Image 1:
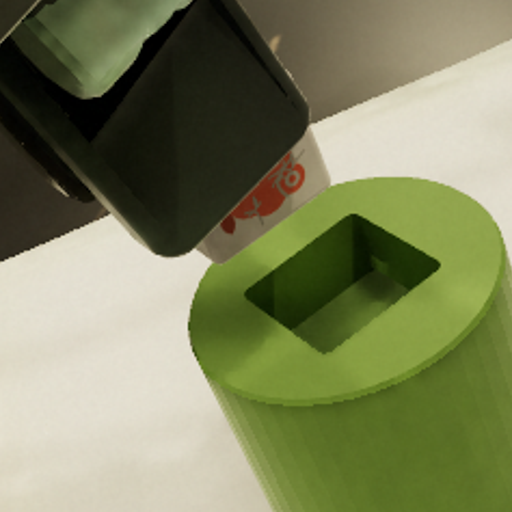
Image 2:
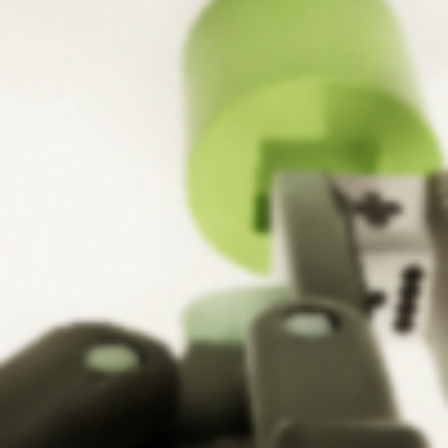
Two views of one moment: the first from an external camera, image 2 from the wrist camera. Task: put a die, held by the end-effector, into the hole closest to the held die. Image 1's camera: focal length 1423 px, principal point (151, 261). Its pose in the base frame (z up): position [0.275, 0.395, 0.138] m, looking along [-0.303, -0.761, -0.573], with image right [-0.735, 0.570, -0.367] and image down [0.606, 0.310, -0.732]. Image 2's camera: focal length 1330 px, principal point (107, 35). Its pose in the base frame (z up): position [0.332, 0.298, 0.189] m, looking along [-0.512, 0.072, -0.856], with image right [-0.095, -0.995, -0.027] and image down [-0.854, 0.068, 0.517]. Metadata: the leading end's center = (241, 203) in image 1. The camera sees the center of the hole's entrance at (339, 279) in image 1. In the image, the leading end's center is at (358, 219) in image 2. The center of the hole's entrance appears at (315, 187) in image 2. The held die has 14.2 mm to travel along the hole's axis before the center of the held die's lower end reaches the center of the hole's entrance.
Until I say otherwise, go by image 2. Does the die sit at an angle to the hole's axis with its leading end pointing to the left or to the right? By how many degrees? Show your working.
Leading end at (358, 219)
10 mm back along its center line: (369, 269)
If it were straight, that would be at (369, 269)
The difference has a component of 0.9 px to the right
At about 7.98 px/mm, that's 0.9 / 7.98 = 0.1 mm
Its back end leans asin(0.1 / 10) = 1° that way, so its leading end points to the left
Final answer: left, 1 degree
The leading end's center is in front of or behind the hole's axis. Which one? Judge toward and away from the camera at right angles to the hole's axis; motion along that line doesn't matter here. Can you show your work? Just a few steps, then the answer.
Image 2: leading end at (358, 219), hole at (315, 187)
Image 1: leading end at (241, 203), hole at (339, 279)
Let g be the gap along the axis, d the offset away from image 2's camera, and s the offset to the right in image 2
s ≈ 5.0 mm
In image 2 it looks 5.0 mm out along the axis: 0.62 g + 0.79 d - 0.02 s = 5.0
In image 1 it looks -6.8 mm across the axis (right is positive): 0.79 d - 0.62 s = -6.8
Solving: g = 14.2 mm, d = -4.7 mm
Final answer: in front
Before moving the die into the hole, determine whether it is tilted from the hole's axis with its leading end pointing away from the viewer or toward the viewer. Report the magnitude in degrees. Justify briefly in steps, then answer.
If it were straight, the die would be seen about 40° from end-on
It's seen about 40° from end-on
Its back end leans 40 - 40 = 0°
Final answer: 0 degrees
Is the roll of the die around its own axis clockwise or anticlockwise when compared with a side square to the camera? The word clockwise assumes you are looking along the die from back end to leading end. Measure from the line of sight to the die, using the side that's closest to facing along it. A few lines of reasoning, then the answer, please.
Across its leading end, its midline runs from (300, 217) to (417, 221)
Square to the camera, that would run from (300, 231) to (416, 207)
So it's rolled about 17° clockwise
Final answer: clockwise
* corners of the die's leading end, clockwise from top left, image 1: (149, 219), (260, 141), (338, 186), (220, 271)
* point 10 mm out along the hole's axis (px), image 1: (313, 214)
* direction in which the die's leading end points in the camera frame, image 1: [0.38, 0.73, 0.57]
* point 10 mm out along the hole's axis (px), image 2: (322, 232)
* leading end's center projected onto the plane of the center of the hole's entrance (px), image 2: (345, 156)
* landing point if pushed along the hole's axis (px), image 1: (282, 296)
